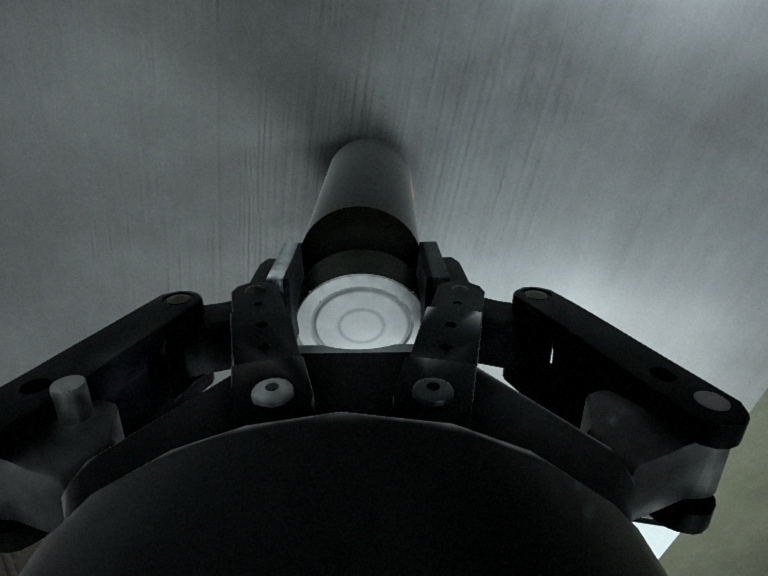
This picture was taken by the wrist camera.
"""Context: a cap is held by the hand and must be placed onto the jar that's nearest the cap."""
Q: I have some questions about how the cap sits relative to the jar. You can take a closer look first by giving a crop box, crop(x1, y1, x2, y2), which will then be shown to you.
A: crop(270, 160, 530, 420)
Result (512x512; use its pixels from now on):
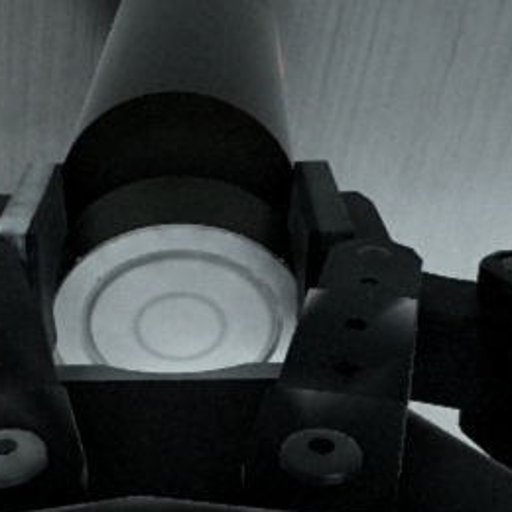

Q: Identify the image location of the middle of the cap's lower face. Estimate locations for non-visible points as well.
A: (179, 275)

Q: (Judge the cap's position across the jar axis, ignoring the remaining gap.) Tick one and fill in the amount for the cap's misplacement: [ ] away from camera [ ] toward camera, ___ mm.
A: Away from camera, 10 mm

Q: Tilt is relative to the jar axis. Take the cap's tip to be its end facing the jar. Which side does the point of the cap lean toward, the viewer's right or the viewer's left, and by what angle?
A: The viewer's left, 4.4°

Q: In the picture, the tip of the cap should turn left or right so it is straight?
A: right

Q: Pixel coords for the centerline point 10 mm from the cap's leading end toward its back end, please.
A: (180, 316)

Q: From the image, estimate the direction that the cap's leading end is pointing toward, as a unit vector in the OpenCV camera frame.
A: [-0.04, -0.64, 0.77]

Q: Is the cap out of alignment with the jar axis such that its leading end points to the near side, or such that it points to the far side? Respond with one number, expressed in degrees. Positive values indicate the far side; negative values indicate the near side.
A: -8.8

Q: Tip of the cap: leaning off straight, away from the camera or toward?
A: Toward

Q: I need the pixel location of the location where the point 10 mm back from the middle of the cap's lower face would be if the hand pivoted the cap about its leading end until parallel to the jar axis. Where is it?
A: (176, 308)

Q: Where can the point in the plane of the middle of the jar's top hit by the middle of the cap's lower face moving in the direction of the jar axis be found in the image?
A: (181, 258)

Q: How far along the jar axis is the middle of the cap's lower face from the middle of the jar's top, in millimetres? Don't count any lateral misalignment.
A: 5 mm

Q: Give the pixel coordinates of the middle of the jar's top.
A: (178, 206)

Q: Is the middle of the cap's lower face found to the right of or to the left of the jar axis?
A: right

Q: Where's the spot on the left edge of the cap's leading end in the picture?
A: (57, 267)
